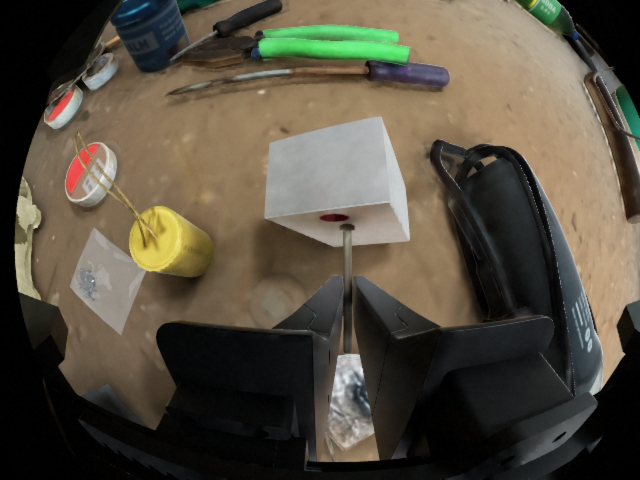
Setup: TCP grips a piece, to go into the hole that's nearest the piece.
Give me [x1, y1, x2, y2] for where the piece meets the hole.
[320, 200, 420, 300]
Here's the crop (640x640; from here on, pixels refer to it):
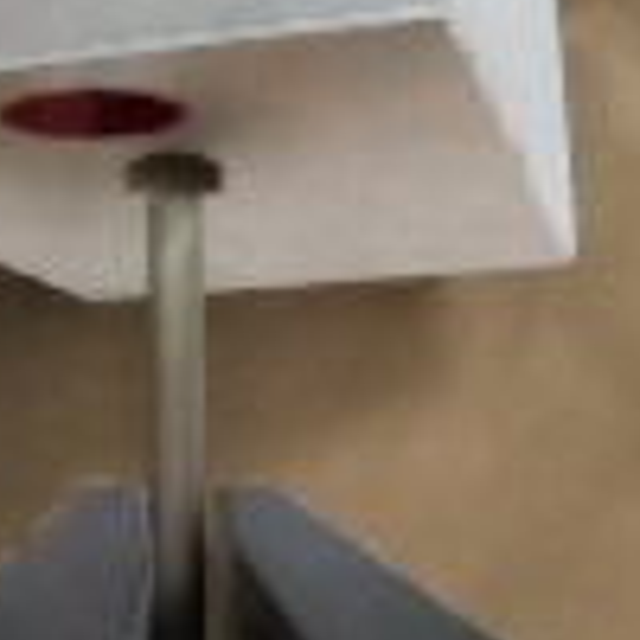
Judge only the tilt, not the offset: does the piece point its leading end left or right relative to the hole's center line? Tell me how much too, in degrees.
0°
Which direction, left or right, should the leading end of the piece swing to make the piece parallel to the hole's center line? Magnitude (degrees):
0°
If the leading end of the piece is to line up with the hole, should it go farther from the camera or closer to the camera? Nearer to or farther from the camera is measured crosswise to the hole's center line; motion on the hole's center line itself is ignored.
Closer
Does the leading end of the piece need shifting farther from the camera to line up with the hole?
No
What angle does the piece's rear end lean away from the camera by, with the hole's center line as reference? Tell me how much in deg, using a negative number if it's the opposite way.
0
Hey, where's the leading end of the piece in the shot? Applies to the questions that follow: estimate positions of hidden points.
(173,157)
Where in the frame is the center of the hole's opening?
(93,114)
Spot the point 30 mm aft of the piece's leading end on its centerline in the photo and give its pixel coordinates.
(178,604)
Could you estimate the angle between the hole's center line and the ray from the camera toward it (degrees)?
74°
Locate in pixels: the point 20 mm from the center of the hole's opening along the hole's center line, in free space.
(97,419)
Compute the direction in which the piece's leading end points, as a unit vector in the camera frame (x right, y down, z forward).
[0.00, -0.98, 0.18]
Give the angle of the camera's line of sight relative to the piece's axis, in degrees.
76°
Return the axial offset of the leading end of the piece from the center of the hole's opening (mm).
1.8 mm
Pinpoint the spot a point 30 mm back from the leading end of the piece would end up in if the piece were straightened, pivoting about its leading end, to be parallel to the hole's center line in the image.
(180,604)
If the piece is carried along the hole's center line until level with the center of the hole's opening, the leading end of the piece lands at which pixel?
(172,131)
